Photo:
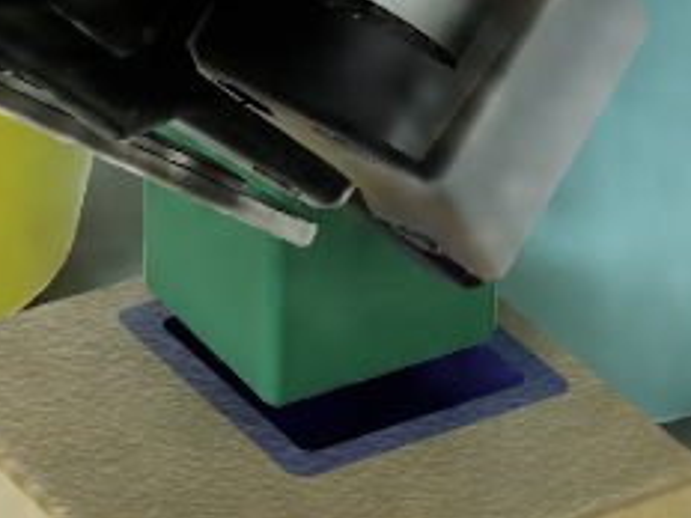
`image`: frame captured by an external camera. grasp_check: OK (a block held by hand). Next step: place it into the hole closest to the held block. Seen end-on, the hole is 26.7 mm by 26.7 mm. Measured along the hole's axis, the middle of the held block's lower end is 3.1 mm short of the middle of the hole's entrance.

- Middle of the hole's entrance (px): (343, 351)
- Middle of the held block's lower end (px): (318, 314)
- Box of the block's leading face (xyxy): [139, 221, 500, 414]
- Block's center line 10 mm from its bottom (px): (320, 228)
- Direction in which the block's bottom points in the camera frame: [-0.07, 0.86, 0.50]
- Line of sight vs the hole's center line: 57.2 degrees
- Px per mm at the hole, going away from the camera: 5.5
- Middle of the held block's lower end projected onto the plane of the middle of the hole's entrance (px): (316, 340)
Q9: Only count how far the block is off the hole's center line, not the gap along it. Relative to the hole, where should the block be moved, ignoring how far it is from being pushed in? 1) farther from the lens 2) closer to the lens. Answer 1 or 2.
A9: 2
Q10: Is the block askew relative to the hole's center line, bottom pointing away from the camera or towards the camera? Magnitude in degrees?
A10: Away, 0.3 degrees
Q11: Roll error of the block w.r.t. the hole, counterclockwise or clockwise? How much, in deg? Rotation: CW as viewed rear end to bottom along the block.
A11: Clockwise, 3.3 degrees
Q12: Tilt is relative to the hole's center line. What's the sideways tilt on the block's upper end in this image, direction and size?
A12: Left, 2.8°
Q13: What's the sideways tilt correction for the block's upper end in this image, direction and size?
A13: Right, 2.8°
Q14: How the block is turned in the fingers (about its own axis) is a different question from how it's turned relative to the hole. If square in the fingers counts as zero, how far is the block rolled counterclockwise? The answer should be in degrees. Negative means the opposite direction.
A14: -17.5
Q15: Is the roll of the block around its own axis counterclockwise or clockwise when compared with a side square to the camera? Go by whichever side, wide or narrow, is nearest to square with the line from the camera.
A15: Counterclockwise
